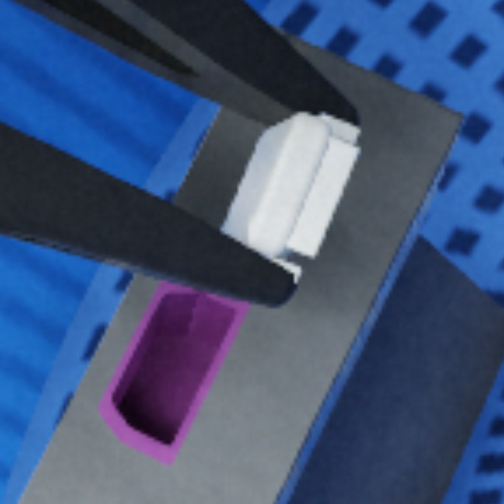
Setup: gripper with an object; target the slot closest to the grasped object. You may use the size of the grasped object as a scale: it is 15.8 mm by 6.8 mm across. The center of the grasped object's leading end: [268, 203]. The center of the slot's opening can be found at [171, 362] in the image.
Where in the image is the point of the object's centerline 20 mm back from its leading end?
[299, 190]

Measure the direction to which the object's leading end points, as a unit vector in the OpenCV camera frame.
[-0.07, -0.01, 1.00]

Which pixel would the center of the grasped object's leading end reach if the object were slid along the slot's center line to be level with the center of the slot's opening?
[234, 318]

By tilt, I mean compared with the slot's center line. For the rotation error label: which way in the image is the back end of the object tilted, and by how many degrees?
Right, 7°

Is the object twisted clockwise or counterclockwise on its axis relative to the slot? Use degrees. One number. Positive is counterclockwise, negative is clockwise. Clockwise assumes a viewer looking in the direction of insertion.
4

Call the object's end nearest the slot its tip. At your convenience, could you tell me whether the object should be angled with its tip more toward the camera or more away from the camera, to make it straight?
Toward

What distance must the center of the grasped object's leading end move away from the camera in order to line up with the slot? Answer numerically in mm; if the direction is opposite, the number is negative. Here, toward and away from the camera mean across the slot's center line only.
-7

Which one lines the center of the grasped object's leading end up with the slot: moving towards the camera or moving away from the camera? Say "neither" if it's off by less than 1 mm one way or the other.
towards

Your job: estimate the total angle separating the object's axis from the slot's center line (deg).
17°
